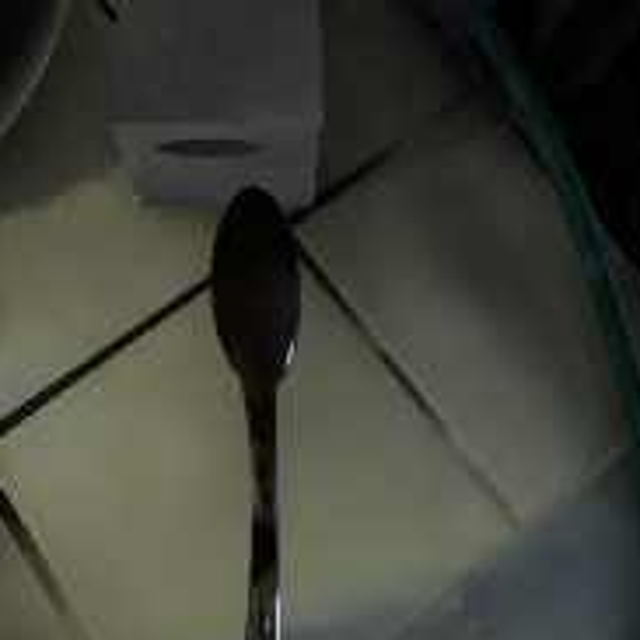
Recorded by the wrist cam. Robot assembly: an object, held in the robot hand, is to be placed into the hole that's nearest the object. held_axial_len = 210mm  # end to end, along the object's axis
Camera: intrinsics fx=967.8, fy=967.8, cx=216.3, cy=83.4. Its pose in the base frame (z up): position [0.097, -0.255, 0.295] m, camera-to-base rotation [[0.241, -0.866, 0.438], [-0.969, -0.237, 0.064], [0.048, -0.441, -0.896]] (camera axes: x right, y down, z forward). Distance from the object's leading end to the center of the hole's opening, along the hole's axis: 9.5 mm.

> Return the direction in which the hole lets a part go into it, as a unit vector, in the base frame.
[0.97, 0.23, 0.00]
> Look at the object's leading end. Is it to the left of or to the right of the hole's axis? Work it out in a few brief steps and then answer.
Leading end at (252, 186), hole at (208, 148)
Gap along the axis ≈ 9.5 mm
Pushed straight in, it lands at (252, 153)
Its miss has a component of 44.4 px to the right
Scale that way ≈ 3.68 px/mm
Offset = 44.4 / 3.68 = 12.1 mm
Answer: Right
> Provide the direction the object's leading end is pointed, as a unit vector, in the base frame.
[0.93, 0.21, -0.31]
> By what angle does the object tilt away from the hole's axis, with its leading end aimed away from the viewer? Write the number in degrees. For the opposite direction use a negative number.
18
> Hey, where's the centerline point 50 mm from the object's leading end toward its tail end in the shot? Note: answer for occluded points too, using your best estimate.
(257, 355)
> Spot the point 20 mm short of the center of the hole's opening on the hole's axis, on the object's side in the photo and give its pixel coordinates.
(207, 219)
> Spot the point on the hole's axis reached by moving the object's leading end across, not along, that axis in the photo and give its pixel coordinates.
(207, 181)
